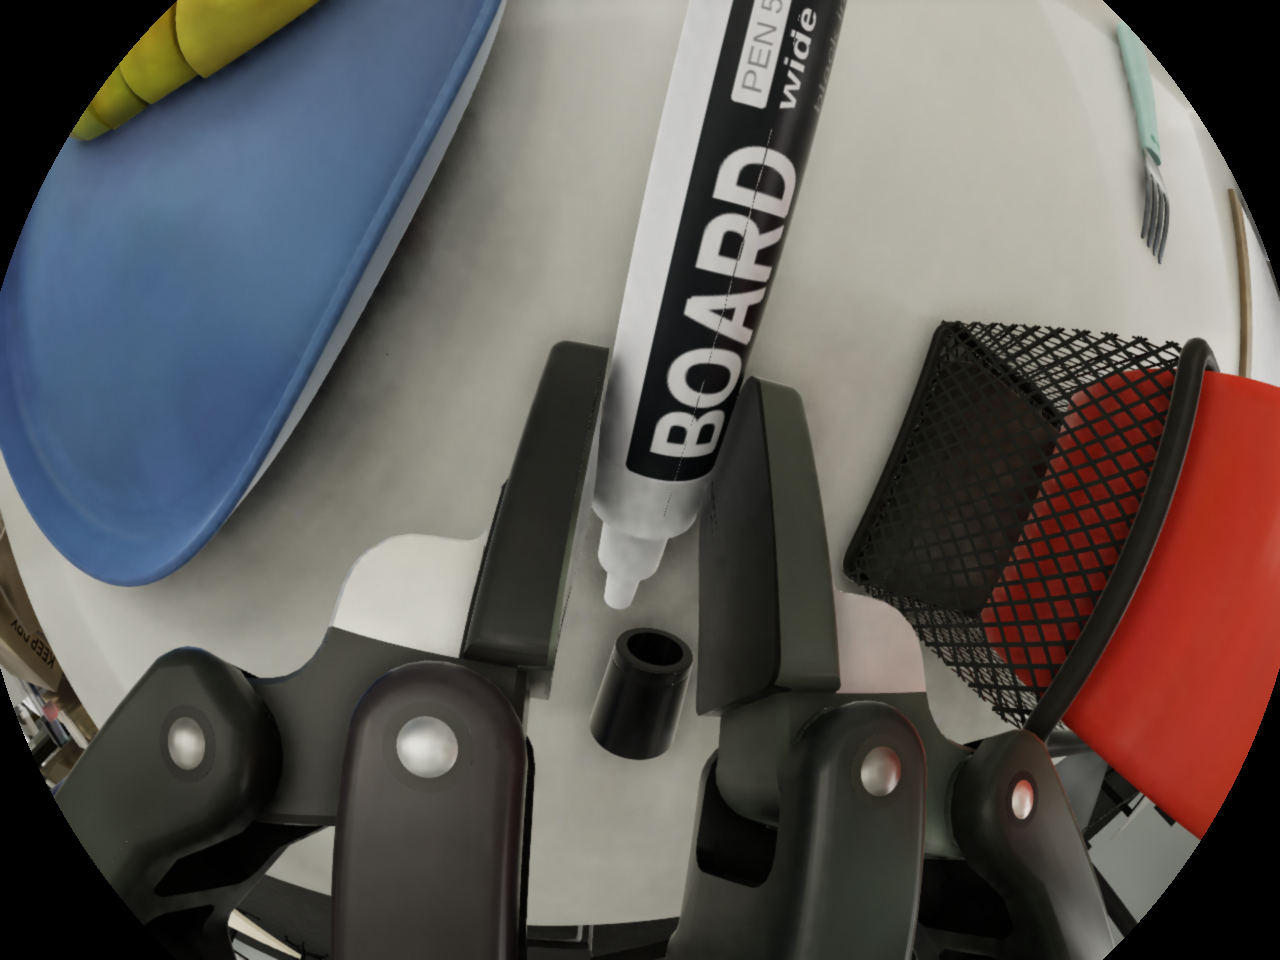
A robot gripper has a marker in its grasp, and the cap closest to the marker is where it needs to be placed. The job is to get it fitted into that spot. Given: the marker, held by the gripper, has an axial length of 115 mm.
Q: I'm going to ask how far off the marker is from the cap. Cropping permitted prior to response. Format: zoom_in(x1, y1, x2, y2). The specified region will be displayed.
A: zoom_in(470, 370, 800, 700)
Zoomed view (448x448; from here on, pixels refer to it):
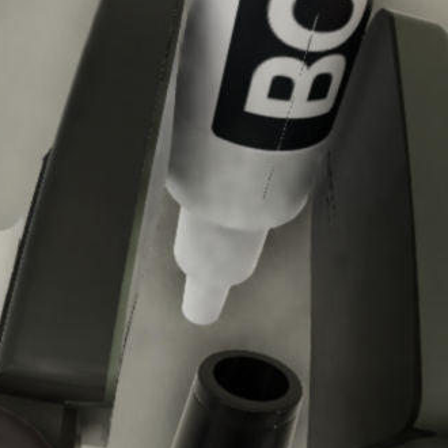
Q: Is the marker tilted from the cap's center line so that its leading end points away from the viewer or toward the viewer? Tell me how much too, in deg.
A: 21.8° away
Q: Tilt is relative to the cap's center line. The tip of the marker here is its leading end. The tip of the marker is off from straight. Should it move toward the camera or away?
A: toward
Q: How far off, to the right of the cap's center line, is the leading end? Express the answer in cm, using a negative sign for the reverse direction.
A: -0.9
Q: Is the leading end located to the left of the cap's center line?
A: yes
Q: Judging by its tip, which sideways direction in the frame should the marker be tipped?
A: Right
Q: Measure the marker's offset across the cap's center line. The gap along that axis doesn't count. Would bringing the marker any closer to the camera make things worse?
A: No
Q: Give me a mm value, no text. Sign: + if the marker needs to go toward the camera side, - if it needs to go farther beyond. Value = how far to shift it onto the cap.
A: 1
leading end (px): (199, 314)
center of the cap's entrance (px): (251, 377)
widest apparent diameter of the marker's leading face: 38 px
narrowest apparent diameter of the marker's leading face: 29 px
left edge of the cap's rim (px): (213, 368)
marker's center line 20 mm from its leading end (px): (227, 207)
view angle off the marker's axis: 39.3°
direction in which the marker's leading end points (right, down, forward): [-0.19, 0.79, 0.58]
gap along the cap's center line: 0.8 cm
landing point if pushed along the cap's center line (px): (190, 358)
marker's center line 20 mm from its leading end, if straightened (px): (229, 178)
